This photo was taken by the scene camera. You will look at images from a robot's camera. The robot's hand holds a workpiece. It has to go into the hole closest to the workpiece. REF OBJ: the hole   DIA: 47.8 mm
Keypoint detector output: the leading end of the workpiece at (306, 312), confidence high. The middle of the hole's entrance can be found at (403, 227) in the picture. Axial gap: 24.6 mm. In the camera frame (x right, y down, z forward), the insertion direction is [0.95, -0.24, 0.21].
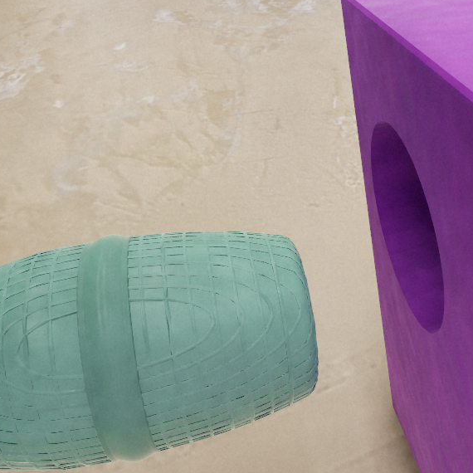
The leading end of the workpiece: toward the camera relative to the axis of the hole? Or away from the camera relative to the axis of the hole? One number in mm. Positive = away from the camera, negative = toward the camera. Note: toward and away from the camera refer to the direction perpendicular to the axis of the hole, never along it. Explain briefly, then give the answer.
Leading end at (306, 312), hole at (403, 227)
Gap along the axis ≈ 24.6 mm
Pushed straight in, it lands at (409, 283)
Its miss has a component of 7.9 px away from the camera
Scale that way ≈ 0.98 px/mm
Offset = 7.9 / 0.98 = 8.1 mm
=> +8.1
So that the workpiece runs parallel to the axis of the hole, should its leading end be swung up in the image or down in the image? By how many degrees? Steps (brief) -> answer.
Leading end at (306, 312)
50 mm back along its center line: (61, 356)
If it were straight, that would be at (71, 377)
The difference has a component of 23.1 px up in the image
At about 4.92 px/mm, that's 23.1 / 4.92 = 4.7 mm
Its back end leans asin(4.7 / 50) = 5° that way, so its leading end points down in the image
=> Up, 5°
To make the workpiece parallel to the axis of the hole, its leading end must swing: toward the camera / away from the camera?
Toward
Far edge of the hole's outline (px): (383, 237)
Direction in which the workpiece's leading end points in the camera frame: [0.95, -0.14, 0.28]
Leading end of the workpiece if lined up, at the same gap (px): (294, 255)
